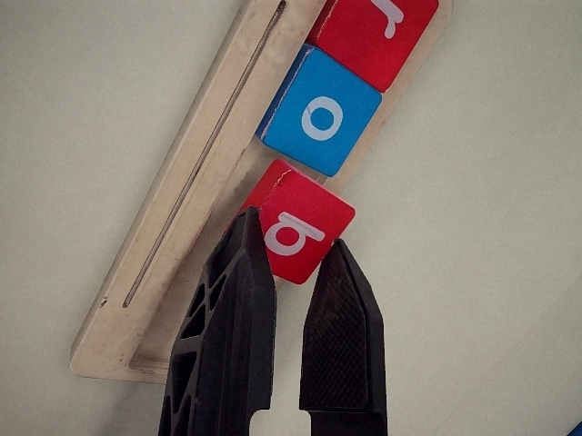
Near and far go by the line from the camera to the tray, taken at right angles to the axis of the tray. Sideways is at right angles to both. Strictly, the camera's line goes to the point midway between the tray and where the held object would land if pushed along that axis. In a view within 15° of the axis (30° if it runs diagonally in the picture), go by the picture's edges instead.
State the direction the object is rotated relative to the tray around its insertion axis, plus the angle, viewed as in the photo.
clockwise, 6.0°

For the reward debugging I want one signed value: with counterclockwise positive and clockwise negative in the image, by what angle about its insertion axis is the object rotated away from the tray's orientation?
-6.0°

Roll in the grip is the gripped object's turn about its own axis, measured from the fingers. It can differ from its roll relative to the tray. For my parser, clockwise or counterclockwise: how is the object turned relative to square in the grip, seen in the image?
clockwise

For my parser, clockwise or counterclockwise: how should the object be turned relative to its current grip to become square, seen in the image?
counterclockwise

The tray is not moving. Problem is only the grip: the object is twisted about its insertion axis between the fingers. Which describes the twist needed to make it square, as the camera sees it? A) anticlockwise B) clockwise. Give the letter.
A

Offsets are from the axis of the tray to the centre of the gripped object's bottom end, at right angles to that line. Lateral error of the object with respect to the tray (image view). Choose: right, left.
Right

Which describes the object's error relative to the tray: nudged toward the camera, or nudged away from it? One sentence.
It's nudged toward the camera.

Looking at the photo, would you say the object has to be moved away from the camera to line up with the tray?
Yes

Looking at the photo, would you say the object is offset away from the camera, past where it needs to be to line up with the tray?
No
